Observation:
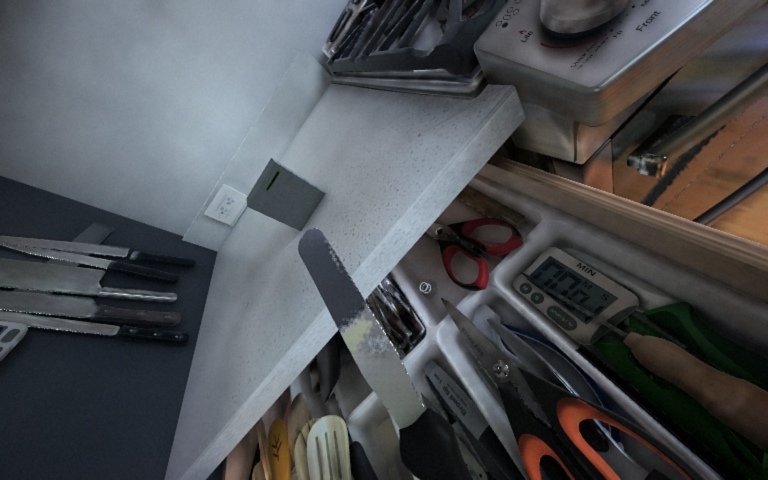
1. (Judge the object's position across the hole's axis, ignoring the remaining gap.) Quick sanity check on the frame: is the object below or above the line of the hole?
Below
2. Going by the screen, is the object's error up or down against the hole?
The error is down on the screen.
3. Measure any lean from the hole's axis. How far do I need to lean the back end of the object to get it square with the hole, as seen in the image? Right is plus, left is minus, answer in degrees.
-8°
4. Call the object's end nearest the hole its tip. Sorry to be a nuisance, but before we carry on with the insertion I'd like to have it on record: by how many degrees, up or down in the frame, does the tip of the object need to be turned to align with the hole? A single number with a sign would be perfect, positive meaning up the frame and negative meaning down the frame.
-26°
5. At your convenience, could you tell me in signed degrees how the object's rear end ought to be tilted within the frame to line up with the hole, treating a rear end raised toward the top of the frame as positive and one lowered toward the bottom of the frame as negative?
+26°
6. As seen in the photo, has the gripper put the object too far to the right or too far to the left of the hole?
It has put it too far to the right.
